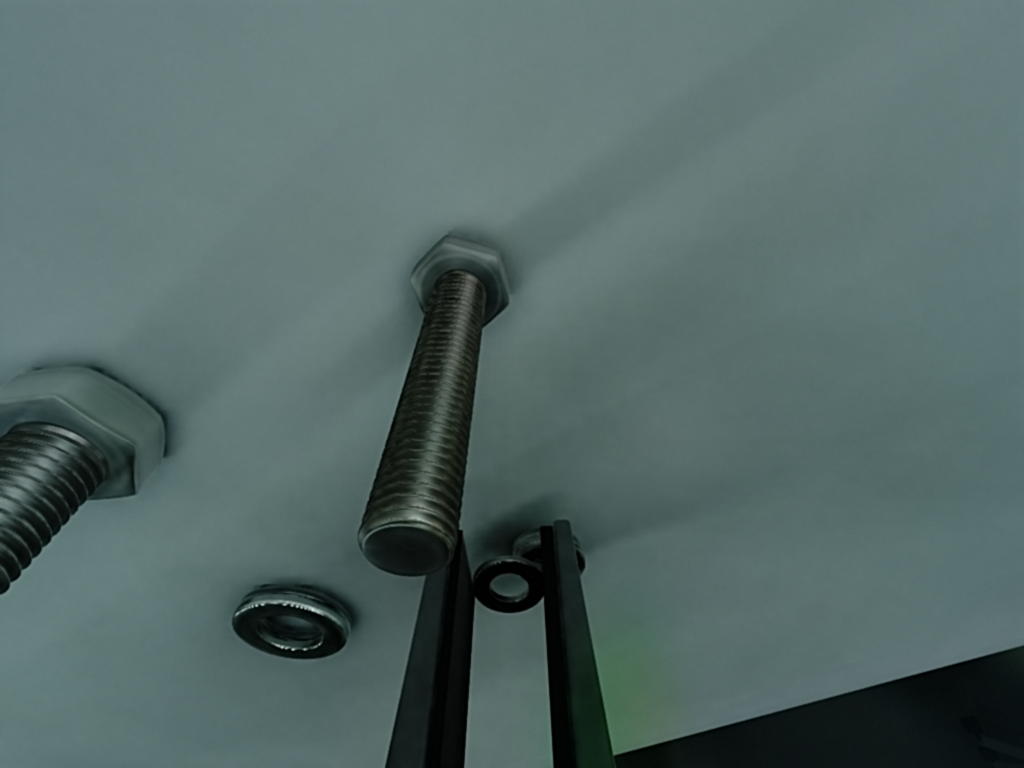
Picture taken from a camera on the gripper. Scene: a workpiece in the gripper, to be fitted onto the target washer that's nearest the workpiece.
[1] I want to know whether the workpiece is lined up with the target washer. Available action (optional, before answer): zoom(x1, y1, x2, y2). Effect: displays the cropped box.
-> zoom(410, 440, 640, 670)
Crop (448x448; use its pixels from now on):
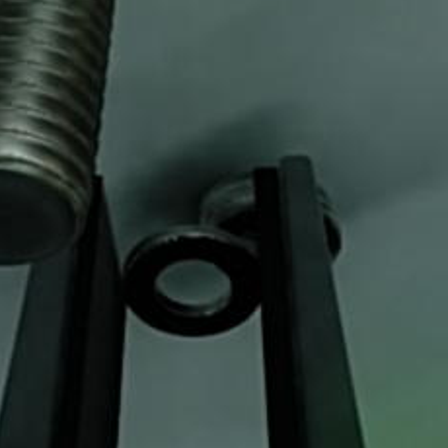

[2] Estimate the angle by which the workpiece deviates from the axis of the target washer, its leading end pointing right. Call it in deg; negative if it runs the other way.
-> -0.6

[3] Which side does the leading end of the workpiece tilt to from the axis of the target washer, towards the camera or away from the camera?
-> away

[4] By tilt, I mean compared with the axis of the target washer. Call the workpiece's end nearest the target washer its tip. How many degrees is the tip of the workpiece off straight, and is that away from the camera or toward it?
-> 10.4°, away from the camera
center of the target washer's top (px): (272, 247)
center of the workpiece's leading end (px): (193, 276)
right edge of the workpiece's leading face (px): (264, 275)
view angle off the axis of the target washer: 56.5 degrees
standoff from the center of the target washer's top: 4.5 mm
